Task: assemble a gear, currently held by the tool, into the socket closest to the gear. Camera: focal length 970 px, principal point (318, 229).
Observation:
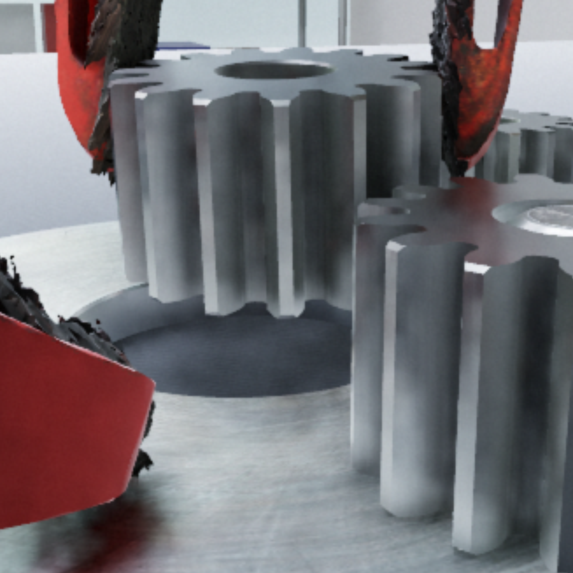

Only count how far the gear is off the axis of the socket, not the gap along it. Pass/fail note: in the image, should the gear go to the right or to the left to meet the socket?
To the left
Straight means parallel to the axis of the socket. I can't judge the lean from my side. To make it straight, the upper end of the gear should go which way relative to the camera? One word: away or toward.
away
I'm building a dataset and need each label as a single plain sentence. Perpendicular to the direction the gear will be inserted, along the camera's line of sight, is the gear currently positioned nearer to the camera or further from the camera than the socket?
It is positioned nearer to the camera.
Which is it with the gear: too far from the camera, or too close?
Too close to the camera, 4.7 mm.
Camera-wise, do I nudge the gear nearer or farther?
farther
